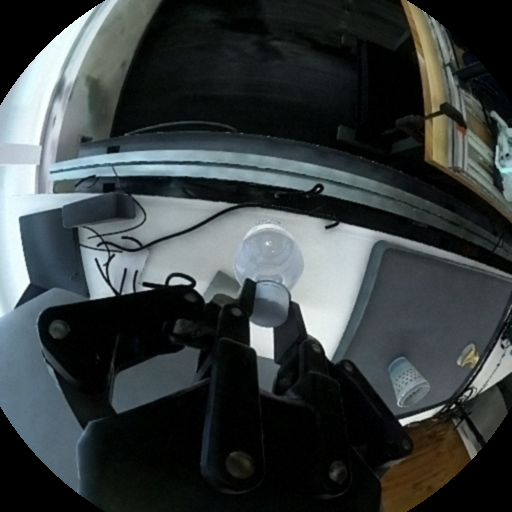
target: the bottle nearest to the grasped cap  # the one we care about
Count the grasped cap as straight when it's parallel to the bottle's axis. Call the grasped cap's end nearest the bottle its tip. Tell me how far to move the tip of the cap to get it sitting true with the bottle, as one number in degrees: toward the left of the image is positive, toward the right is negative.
9°
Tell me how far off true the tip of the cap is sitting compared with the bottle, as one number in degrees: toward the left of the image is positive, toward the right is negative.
-9°
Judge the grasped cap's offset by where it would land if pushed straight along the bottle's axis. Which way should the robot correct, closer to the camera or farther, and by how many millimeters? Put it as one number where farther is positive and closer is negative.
+2 mm
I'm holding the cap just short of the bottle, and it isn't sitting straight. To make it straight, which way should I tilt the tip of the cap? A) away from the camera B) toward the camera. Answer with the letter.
A
